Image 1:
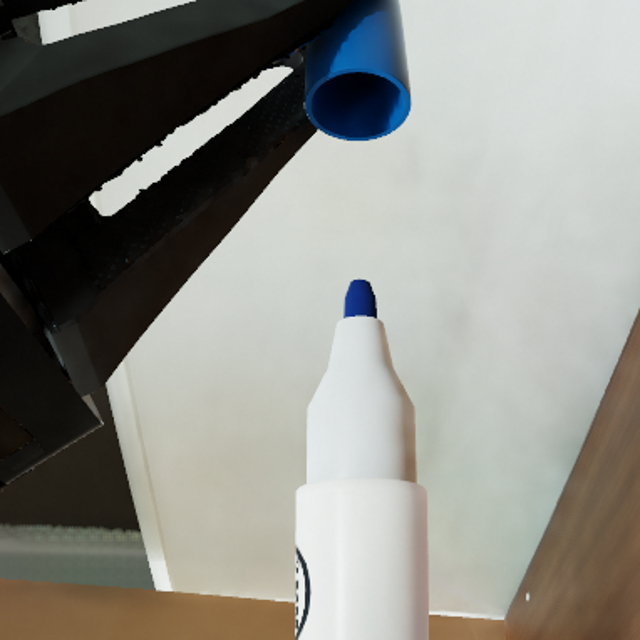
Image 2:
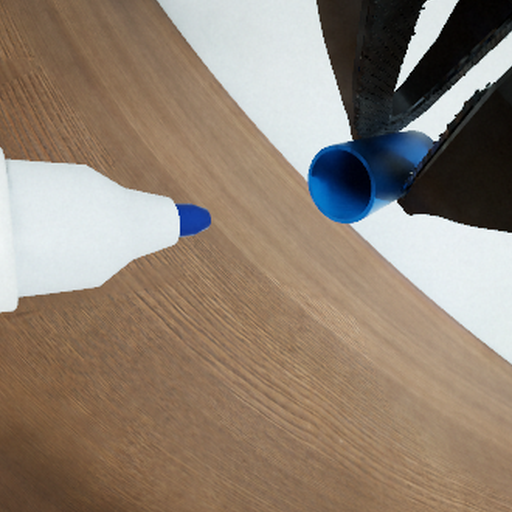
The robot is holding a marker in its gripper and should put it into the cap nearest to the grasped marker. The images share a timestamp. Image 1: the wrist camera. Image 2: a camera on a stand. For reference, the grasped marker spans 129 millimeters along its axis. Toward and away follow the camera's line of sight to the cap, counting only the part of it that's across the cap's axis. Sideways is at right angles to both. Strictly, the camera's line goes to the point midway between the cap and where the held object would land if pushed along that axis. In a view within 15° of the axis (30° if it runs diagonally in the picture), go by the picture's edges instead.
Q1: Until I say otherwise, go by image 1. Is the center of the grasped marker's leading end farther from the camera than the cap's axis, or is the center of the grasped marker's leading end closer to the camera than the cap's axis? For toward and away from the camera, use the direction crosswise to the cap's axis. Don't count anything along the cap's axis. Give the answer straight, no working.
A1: farther
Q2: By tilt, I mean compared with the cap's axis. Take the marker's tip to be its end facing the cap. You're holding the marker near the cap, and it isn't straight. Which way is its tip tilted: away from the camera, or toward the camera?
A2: toward
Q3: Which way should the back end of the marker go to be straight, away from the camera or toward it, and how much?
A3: Toward the camera, 11 degrees.
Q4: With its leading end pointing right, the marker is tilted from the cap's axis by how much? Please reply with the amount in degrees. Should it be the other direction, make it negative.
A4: +1
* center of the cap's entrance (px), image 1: (358, 106)
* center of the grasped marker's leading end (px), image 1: (359, 278)
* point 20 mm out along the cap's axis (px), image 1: (360, 201)
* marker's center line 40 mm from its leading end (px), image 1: (361, 595)
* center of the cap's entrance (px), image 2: (339, 184)
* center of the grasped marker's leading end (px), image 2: (209, 217)
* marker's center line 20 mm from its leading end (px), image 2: (66, 226)
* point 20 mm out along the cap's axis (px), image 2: (272, 209)
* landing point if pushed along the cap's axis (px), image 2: (335, 177)
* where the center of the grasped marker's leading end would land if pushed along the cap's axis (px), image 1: (355, 113)
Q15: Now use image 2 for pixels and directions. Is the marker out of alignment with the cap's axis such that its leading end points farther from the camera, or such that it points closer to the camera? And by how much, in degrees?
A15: closer, 4°
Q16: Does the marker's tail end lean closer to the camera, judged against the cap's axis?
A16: no
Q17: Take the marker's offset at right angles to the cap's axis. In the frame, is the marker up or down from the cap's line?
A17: It's up from the line in the frame.
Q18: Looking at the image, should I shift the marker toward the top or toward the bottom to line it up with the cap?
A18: Shift it toward the bottom of the image.
